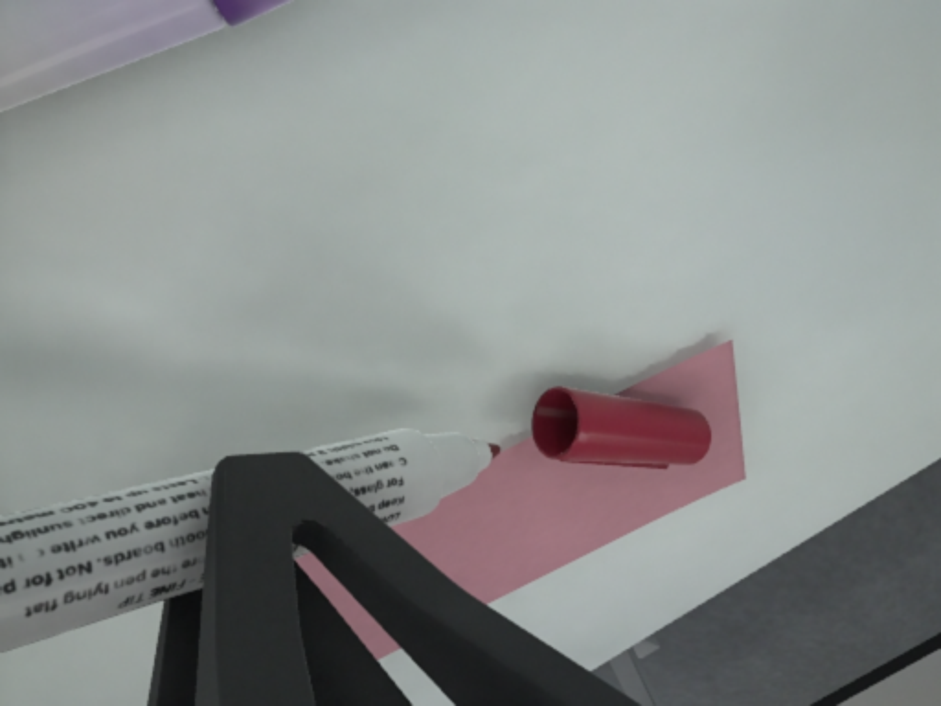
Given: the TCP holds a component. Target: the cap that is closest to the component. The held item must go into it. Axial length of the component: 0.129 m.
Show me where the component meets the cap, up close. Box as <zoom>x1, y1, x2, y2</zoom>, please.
<zoom>370, 360, 630, 620</zoom>
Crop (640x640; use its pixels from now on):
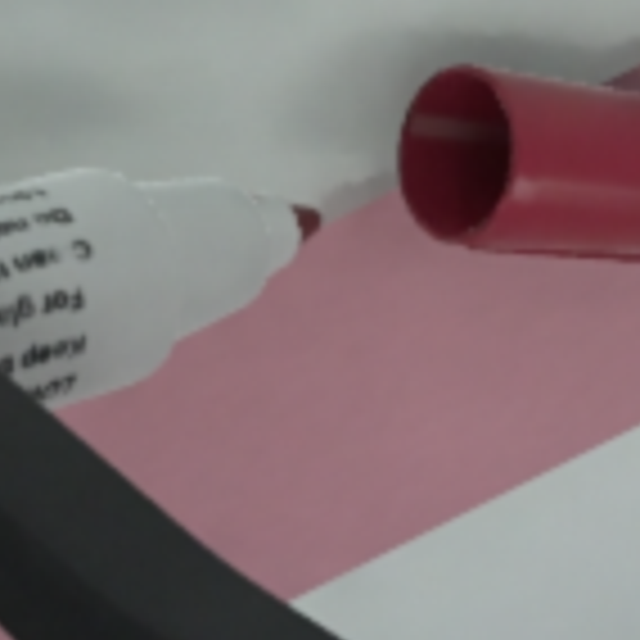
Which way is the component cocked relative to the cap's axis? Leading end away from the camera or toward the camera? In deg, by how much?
11 deg away
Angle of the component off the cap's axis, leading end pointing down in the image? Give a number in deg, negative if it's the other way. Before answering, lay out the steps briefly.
Leading end at [321, 216]
30 mm back along its center line: [58, 289]
If it were straight, that would be at [11, 192]
The difference has a component of 89.3 px down in the image
At about 13.66 px/mm, that's 89.3 / 13.66 = 6.5 mm
Its tail end leans asin(6.5 / 30) = 13° that way, so its leading end points up in the image
So: -13
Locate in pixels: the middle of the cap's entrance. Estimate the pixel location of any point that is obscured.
[454, 153]
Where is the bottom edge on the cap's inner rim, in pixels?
[447, 234]
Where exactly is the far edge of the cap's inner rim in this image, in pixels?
[402, 150]
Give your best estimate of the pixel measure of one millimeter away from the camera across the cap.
7.8
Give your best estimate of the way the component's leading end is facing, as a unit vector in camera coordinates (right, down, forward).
[0.67, -0.10, 0.74]
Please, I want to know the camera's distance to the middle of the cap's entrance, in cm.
19.0 cm
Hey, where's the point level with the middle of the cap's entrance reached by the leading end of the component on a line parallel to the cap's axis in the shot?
[440, 226]
